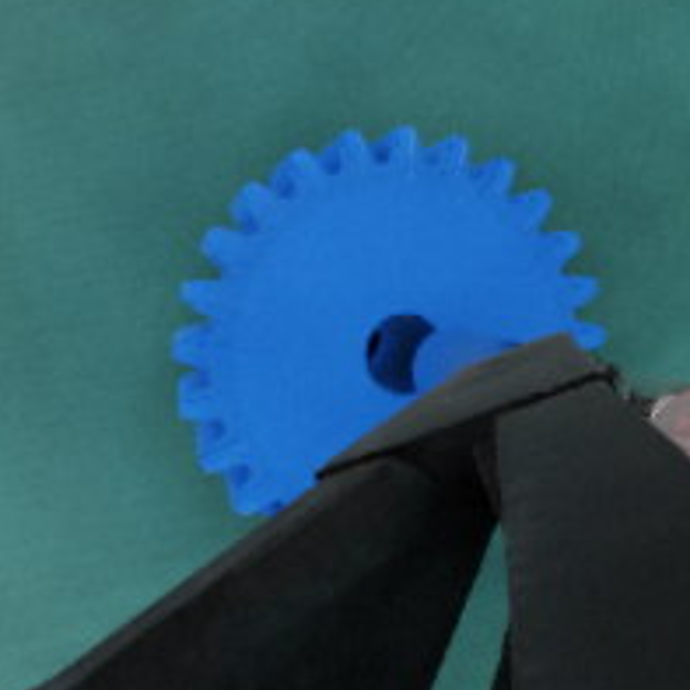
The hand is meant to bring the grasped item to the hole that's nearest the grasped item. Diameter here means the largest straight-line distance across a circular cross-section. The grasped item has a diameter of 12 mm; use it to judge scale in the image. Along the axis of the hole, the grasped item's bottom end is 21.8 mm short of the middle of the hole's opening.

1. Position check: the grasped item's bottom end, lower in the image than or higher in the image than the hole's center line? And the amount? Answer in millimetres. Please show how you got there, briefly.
Leading end at x=447, y=367, hole at x=406, y=355
Gap along the axis ≈ 21.8 mm
Pushed straight in, it lands at x=406, y=353
Its miss has a component of 1.3 px toward the top of the picture
Scale that way ≈ 5.68 px/mm
Offset = 1.3 / 5.68 = 0.2 mm
Final answer: 0.2 mm higher

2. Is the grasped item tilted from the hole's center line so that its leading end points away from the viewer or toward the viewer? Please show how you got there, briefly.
If it were straight, the grasped item would be seen about 20° from end-on
It's seen about 30° from end-on
Its tail end leans 30 - 20 = 10° away from the viewer, so its leading end points toward the viewer
Final answer: toward
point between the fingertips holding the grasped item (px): x=575, y=406
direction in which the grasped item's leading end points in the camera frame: [-0.53, -0.19, 0.83]
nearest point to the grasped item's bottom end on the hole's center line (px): x=446, y=368
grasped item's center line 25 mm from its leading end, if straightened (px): x=515, y=389
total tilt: 9°
